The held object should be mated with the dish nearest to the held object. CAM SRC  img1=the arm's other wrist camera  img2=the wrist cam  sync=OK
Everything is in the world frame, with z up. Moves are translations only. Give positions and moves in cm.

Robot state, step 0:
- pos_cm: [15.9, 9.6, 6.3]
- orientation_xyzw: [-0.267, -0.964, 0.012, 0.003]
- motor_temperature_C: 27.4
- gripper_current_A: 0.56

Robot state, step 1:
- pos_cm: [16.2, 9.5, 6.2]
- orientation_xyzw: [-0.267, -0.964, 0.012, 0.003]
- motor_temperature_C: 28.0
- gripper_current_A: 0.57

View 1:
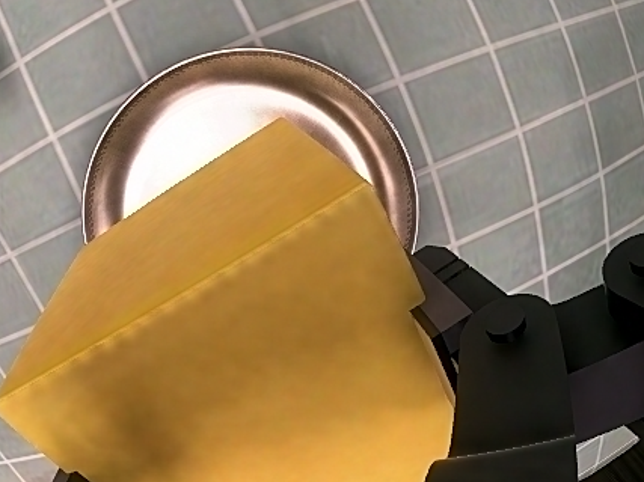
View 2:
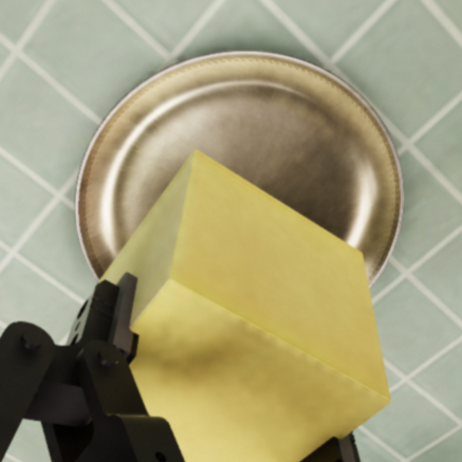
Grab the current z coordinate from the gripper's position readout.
6.2 cm
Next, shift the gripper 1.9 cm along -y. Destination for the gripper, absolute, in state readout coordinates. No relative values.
[16.2, 7.6, 6.2]
